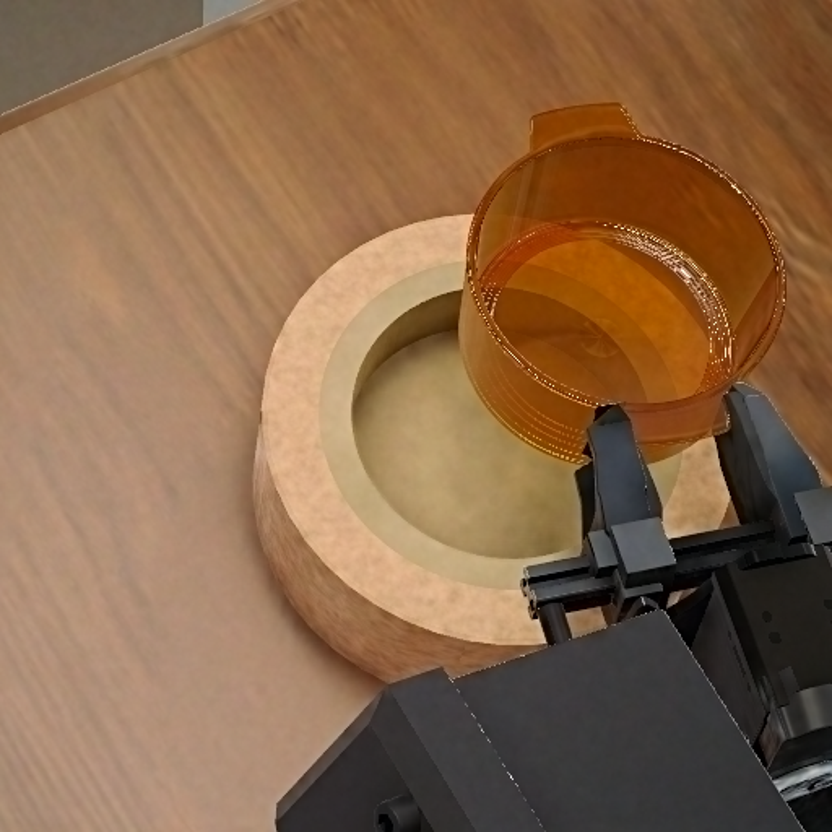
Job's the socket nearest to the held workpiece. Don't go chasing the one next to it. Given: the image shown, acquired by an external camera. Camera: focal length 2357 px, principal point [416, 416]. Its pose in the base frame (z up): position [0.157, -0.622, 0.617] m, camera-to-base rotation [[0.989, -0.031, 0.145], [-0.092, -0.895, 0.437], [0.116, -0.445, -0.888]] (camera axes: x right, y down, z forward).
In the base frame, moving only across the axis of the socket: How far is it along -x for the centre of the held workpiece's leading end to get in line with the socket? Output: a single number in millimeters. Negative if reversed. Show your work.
Move right ≈ -17.7 mm, along [0.91, -0.41, 0.00]
Move farther from the camera ≈ -26.6 mm, along [0.41, 0.91, 0.00]
x: -17.7 × 0.91 + -26.6 × 0.41 = -27.0 mm
Answer: 27.0

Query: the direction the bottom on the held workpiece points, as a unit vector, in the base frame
[0.01, 0.00, -1.00]

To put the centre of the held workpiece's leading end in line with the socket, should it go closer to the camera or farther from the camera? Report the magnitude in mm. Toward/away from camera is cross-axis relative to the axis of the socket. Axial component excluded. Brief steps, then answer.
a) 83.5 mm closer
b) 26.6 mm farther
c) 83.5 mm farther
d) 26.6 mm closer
Bottom at [599, 341], socket at [502, 418]
Gap along the axis ≈ 12.0 mm
Pushed straight in, it lands at [591, 361]
Its miss has a component of 84.3 px farther from the camera
Scale that way ≈ 3.17 px/mm
Offset = 84.3 / 3.17 = 26.6 mm
Answer: d

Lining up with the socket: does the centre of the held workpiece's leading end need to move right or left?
left

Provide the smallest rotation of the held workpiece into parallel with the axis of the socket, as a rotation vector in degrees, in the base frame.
[0, 0, 0]

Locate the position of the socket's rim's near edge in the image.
[454, 548]

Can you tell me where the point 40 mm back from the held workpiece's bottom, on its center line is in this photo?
[627, 267]

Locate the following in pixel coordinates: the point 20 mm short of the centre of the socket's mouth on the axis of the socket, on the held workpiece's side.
[513, 385]

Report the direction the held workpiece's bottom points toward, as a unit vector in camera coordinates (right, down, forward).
[-0.11, 0.45, 0.89]

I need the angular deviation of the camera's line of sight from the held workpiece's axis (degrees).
30°

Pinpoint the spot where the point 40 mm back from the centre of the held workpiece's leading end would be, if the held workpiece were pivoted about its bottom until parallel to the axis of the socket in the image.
[628, 268]

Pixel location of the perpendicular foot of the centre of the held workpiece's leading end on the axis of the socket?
[509, 399]
